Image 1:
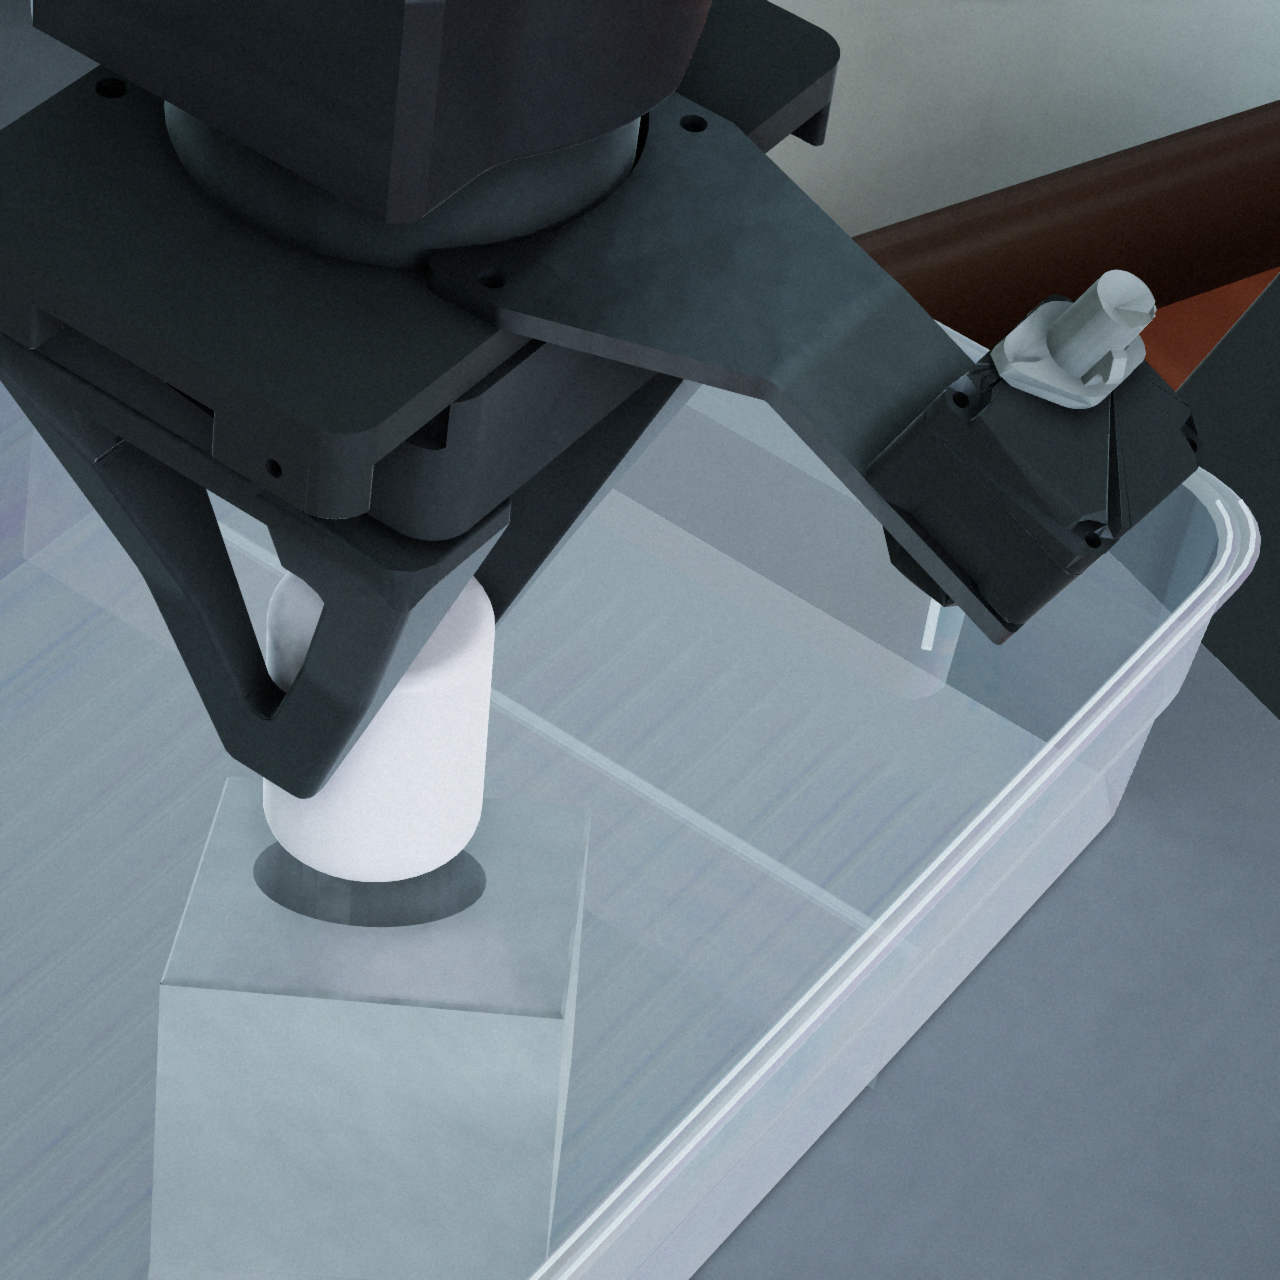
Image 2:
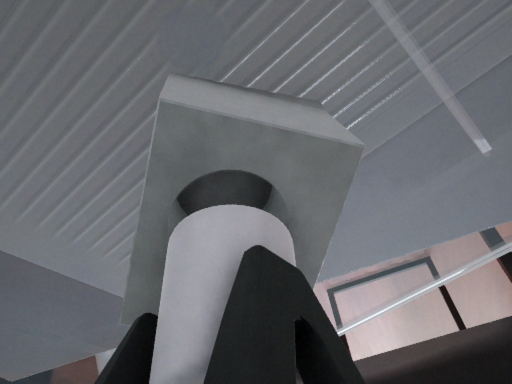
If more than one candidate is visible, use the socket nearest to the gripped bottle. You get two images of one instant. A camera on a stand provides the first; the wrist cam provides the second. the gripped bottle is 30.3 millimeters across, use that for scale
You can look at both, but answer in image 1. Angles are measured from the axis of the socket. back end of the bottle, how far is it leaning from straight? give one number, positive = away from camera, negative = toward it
-20°
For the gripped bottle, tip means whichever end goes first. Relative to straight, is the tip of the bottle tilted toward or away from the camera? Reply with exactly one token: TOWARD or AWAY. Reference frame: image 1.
AWAY
